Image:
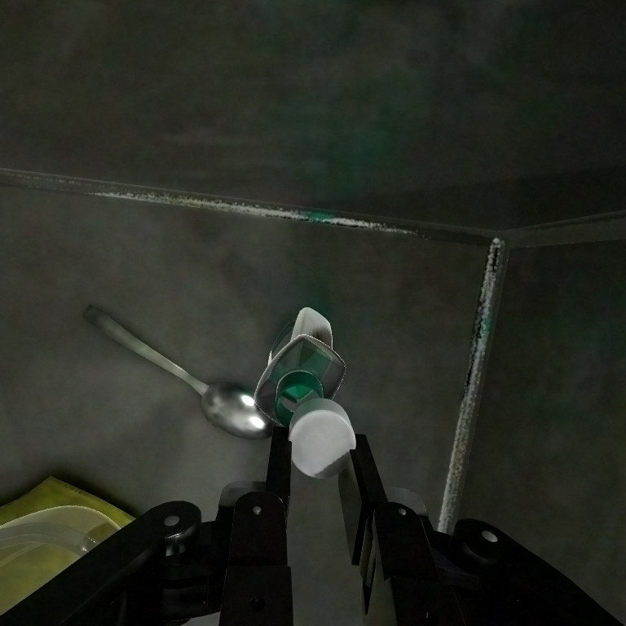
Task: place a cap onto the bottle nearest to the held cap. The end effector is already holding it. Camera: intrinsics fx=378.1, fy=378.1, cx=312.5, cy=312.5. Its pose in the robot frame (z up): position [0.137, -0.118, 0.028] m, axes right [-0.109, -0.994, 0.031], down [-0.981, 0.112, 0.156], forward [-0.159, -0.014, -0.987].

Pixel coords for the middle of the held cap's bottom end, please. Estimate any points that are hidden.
(320, 428)

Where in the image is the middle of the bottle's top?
(299, 407)

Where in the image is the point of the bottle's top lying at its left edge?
(274, 409)

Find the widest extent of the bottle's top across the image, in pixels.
50

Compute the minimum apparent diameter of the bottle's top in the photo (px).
47

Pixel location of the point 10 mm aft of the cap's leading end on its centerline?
(320, 436)

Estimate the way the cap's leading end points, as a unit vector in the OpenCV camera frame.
[-0.01, 0.01, 1.00]

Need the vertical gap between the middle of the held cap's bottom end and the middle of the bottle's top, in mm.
8

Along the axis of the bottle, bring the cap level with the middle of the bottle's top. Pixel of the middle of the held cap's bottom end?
(319, 419)

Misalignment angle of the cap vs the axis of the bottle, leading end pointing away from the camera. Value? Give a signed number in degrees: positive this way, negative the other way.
10

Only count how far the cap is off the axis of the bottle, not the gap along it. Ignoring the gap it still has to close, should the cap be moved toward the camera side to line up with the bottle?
Yes

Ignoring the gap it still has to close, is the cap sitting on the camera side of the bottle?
No

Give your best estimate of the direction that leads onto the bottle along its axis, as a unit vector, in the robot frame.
[0.00, 0.00, -1.00]

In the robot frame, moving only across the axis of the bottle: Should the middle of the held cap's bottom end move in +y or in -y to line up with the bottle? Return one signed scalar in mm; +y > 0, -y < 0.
7

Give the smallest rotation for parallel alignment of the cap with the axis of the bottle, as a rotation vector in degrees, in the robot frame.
[0, -10, 0]
